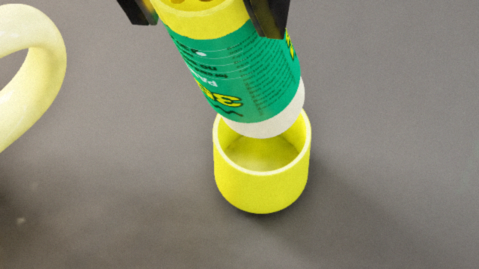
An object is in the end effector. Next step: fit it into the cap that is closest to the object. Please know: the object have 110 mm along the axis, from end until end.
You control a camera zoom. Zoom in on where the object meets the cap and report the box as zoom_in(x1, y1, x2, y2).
zoom_in(130, 0, 390, 260)
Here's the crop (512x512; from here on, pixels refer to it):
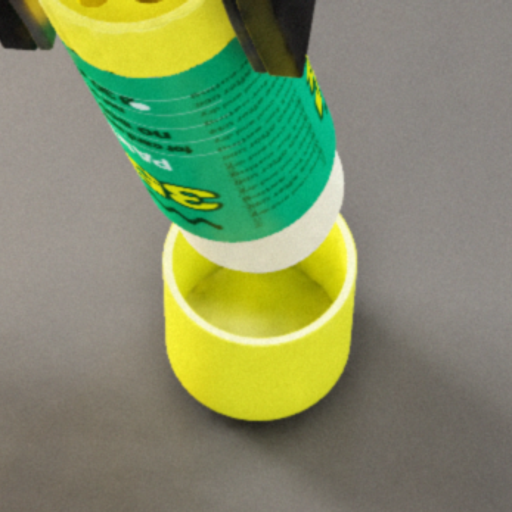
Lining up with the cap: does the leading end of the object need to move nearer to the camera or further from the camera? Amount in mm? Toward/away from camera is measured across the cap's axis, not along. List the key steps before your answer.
Bottom at [262, 198], cap at [259, 260]
Gap along the axis ≈ 11.2 mm
Pushed straight in, it lands at [261, 233]
Its miss has a component of 27.2 px further from the camera
Scale that way ≈ 5.56 px/mm
Offset = 27.2 / 5.56 = 4.9 mm
So: nearer, 4.9 mm
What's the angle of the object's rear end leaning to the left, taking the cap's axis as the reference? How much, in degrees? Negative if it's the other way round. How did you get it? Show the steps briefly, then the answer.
Bottom at [262, 198]
50 mm back along its center line: [208, 87]
If it were straight, that would be at [265, 30]
The difference has a component of 56.4 px to the left
At about 6.98 px/mm, that's 56.4 / 6.98 = 8.1 mm
Its rear end leans asin(8.1 / 50) = 9° that way, so its bottom points to the right
So: +9
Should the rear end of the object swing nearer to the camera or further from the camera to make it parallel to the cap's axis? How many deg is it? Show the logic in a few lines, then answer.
Bottom at [262, 198]
50 mm back along its center line: [208, 87]
If it were straight, that would be at [265, 30]
The difference has a component of 53.2 px nearer to the camera
At about 5.96 px/mm, that's 53.2 / 5.96 = 8.9 mm
Its rear end leans asin(8.9 / 50) = 10° that way, so its bottom points further from the camera
So: further, 10 degrees
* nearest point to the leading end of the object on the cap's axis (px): [260, 226]
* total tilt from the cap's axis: 14 degrees
